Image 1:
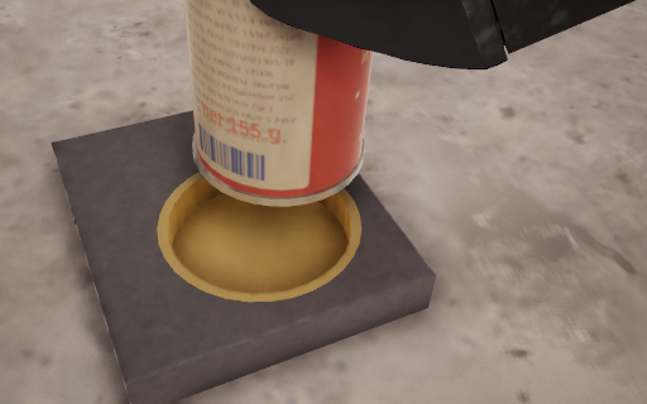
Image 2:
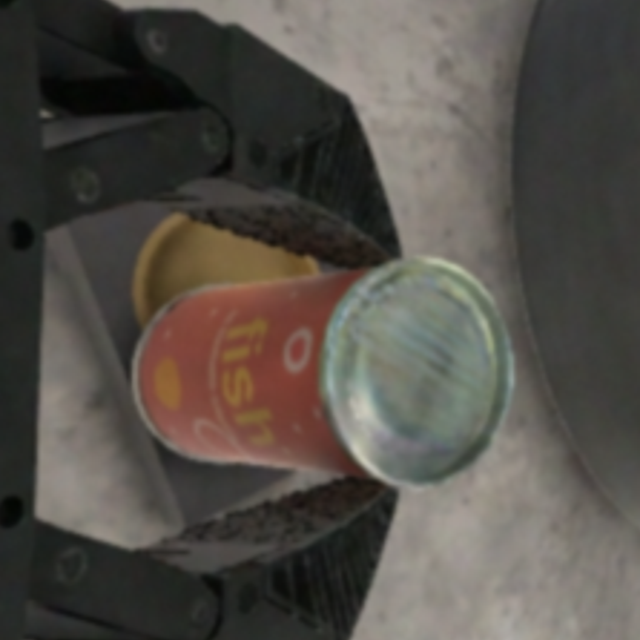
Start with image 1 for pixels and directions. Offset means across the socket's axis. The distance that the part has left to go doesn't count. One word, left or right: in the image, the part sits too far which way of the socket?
right

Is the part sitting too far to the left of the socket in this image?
No

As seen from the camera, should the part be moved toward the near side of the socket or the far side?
near
